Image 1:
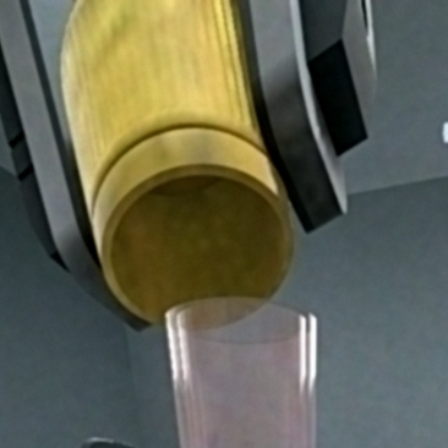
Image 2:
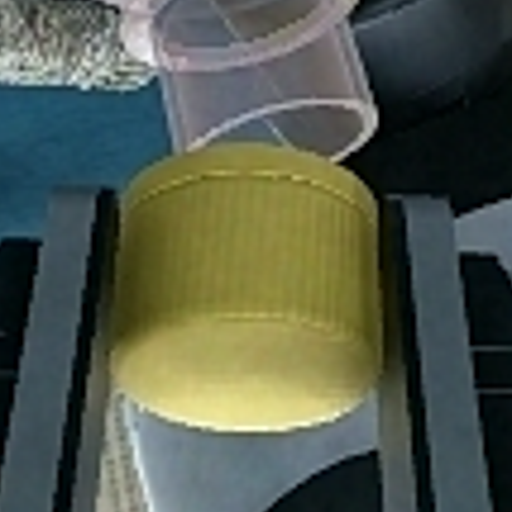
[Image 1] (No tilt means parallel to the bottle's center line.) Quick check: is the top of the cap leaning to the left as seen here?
Yes.
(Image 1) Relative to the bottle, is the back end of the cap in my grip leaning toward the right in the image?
No
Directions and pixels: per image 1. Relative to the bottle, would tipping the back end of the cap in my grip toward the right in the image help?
Yes
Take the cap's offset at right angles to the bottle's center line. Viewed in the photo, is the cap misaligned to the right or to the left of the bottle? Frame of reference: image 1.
Left
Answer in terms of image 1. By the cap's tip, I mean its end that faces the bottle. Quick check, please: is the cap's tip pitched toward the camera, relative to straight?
Yes
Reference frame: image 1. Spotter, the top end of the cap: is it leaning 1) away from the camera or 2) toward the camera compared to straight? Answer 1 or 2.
1
